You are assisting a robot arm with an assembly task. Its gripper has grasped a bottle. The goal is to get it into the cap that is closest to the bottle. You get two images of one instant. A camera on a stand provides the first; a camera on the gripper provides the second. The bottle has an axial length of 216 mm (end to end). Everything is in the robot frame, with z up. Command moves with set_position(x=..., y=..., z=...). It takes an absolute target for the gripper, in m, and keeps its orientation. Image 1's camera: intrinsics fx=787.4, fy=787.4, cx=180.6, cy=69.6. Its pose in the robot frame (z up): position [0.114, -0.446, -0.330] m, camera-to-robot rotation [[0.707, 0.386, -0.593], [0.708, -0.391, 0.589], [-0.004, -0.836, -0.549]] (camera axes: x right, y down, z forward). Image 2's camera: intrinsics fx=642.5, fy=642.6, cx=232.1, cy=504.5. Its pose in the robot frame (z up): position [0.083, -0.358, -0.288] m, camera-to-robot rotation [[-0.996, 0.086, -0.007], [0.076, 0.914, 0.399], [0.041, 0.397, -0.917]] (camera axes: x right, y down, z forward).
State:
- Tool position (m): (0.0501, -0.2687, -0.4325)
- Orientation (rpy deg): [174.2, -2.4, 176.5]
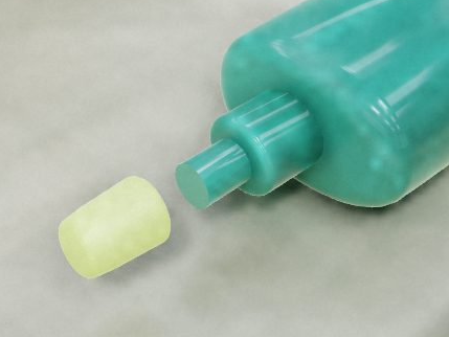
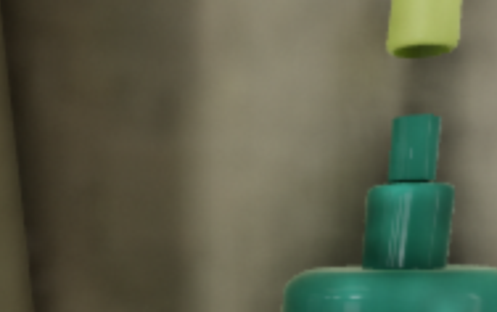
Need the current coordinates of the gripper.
(0.0501, -0.2687, -0.4325)
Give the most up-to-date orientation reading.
[174.2, -2.4, 176.5]
